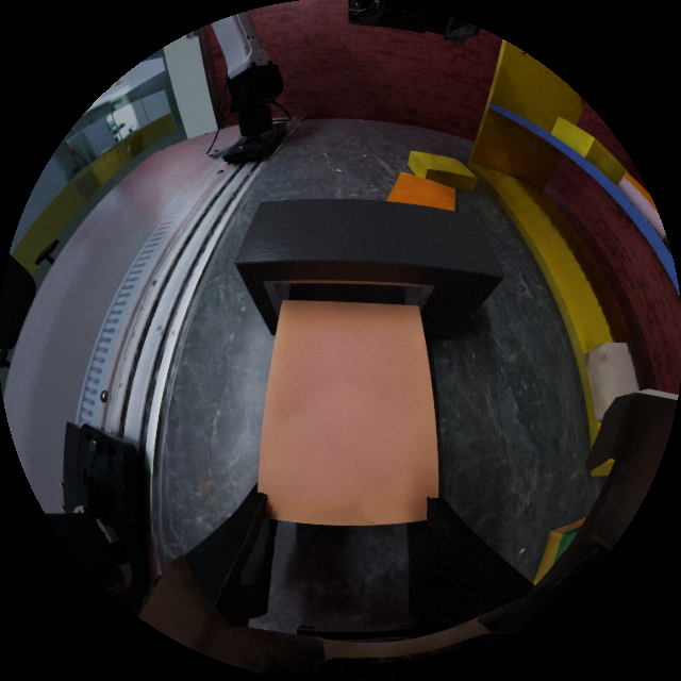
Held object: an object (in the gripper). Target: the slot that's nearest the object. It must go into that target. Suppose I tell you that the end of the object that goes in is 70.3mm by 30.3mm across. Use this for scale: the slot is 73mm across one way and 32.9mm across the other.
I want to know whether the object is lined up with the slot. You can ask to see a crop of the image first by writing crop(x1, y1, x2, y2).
crop(160, 250, 540, 630)
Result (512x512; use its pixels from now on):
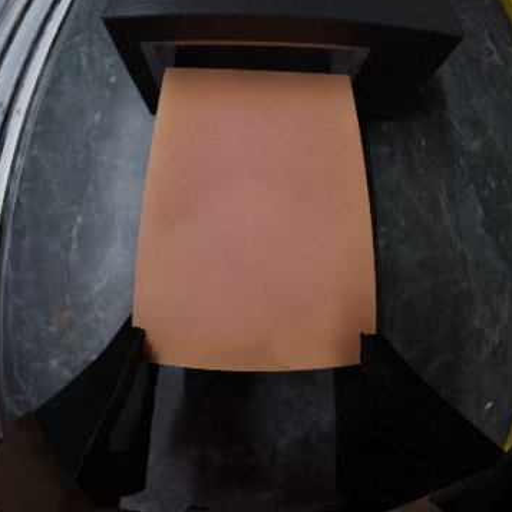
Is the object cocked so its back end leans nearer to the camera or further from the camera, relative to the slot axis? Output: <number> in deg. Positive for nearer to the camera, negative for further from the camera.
+4
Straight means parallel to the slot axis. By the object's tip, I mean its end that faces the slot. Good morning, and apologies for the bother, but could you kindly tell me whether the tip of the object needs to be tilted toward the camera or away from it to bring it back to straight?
Toward
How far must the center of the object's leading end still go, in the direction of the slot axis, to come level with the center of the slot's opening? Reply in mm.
3.4 mm
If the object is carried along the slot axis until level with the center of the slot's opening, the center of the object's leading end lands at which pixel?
[256, 85]
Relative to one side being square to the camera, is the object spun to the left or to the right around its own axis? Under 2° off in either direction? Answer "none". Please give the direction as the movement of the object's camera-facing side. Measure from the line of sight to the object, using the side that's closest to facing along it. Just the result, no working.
right
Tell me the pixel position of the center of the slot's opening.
[254, 71]
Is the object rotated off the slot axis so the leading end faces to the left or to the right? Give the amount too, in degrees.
0°
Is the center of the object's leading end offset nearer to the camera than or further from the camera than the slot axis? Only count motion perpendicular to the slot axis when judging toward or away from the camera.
further
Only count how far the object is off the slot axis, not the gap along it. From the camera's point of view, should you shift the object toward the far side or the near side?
The near side
